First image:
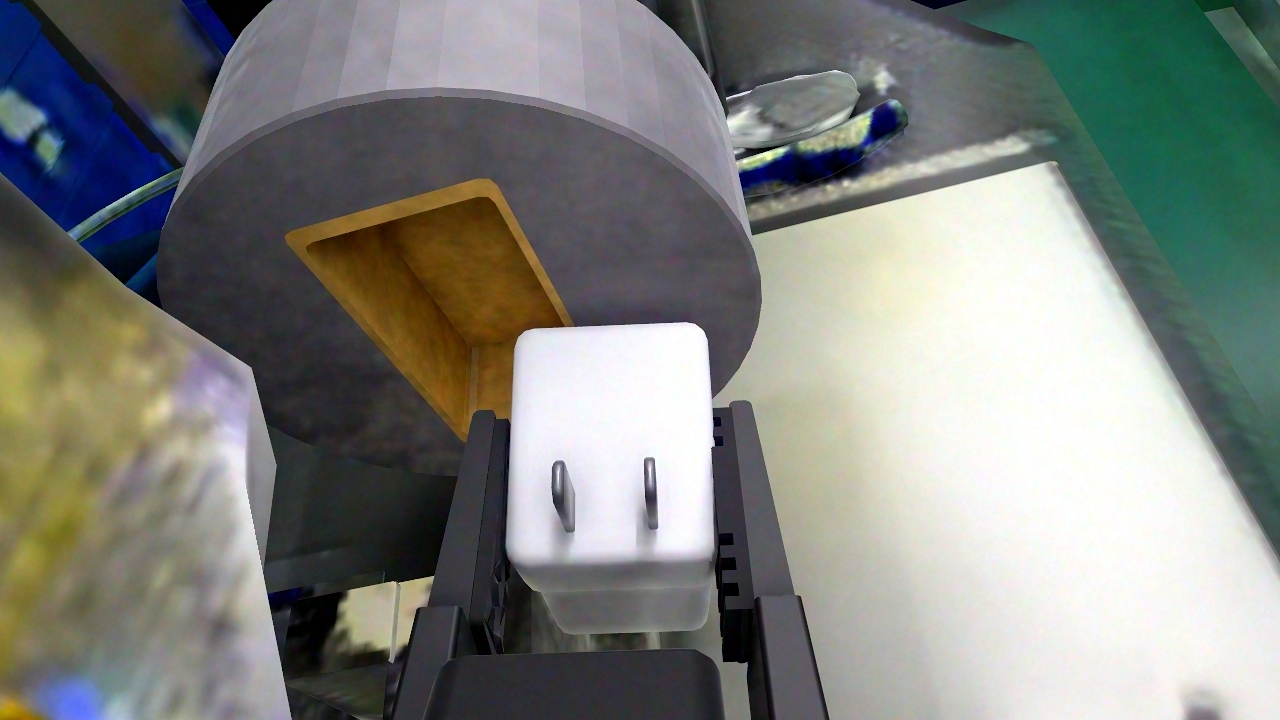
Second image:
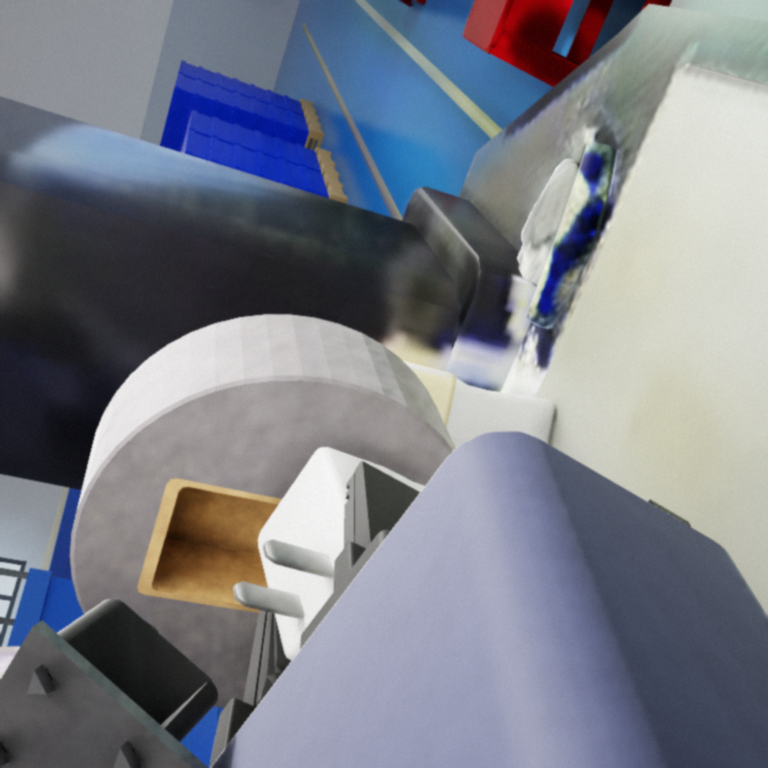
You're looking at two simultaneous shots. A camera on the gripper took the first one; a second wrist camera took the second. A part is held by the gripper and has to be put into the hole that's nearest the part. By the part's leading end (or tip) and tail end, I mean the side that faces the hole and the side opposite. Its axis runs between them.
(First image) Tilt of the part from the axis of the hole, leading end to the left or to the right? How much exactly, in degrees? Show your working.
Leading end at (620, 397)
30 mm back along its center line: (623, 544)
If it were straight, that would be at (631, 533)
The difference has a component of 6.0 px to the left
At about 5.44 px/mm, that's 6.0 / 5.44 = 1.1 mm
Its tail end leans asin(1.1 / 30) = 2° that way, so its leading end points to the right
Answer: 2 degrees right
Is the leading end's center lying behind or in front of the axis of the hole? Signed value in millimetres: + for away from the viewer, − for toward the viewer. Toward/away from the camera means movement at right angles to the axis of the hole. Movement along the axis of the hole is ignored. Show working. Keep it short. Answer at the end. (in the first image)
The first image: leading end at (620, 397), hole at (475, 335)
The second image: leading end at (388, 521), hole at (282, 560)
Let g be the gap along the axis, d the offset away from the first image's camera, and s the offset to the right in the first image
s ≈ 28.1 mm
In the first image it looks 11.0 mm out along the axis: 0.78 g + 0.62 d - 0.07 s = 11.0
In the second image it looks 28.2 mm across the axis (right is positive): 0.75 d + 0.66 s = 28.2
Solving: g = 6.4 mm, d = 12.9 mm
Answer: 12.9
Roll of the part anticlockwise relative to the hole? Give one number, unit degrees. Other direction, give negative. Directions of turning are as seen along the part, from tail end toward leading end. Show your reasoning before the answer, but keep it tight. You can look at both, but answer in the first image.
Across its leading end, its midline runs from (543, 400) to (699, 394)
Matched to the hole, that would run from (547, 407) to (697, 387)
So it's rolled about 13° clockwise
Answer: -13
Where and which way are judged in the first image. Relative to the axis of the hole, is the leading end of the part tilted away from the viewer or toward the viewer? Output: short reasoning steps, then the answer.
Leading end at (620, 397)
30 mm back along its center line: (623, 544)
If it were straight, that would be at (631, 533)
The difference has a component of 13.5 px away from the viewer
At about 2.45 px/mm, that's 13.5 / 2.45 = 5.5 mm
Its tail end leans asin(5.5 / 30) = 11° that way, so its leading end points toward the viewer
Answer: toward
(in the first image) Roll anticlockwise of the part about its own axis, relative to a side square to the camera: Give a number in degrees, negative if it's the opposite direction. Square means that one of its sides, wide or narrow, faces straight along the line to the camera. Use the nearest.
3
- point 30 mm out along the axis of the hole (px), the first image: (468, 472)
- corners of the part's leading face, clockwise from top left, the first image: (517, 325), (702, 317), (696, 449), (561, 455)
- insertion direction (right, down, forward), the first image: [-0.08, -0.79, 0.60]
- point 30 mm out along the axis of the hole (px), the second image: (291, 635)
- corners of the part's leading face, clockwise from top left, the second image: (319, 441), (510, 508), (445, 588), (254, 535)
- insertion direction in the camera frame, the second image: [-0.16, -0.44, 0.88]
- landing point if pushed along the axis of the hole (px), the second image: (384, 507)
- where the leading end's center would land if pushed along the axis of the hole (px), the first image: (619, 372)
